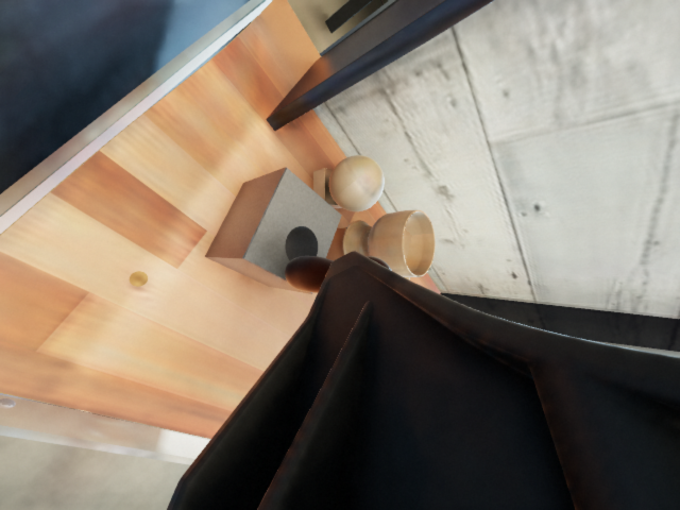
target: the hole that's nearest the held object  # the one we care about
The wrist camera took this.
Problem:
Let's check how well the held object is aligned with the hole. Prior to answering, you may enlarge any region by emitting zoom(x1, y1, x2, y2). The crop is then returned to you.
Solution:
zoom(220, 180, 400, 360)
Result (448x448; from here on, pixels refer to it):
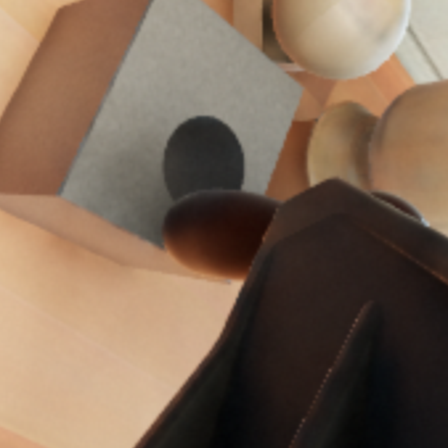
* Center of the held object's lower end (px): [196, 230]
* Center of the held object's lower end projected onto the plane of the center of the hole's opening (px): [184, 229]
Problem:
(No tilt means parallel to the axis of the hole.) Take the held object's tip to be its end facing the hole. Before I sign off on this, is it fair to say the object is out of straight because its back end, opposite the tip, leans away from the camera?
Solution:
No
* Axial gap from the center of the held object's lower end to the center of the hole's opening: 4.7 mm
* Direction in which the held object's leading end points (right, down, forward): [-0.53, 0.01, 0.85]
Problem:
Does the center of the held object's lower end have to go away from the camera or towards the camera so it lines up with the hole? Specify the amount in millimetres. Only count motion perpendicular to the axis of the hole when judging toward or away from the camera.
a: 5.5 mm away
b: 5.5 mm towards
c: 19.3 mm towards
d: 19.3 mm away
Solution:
a
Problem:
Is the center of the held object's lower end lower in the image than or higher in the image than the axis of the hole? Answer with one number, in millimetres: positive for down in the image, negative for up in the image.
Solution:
15.1
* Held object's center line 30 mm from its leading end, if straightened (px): [289, 239]
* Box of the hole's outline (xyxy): [163, 115, 244, 217]
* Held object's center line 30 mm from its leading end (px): [260, 238]
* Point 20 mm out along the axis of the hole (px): [262, 166]
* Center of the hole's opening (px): [206, 166]
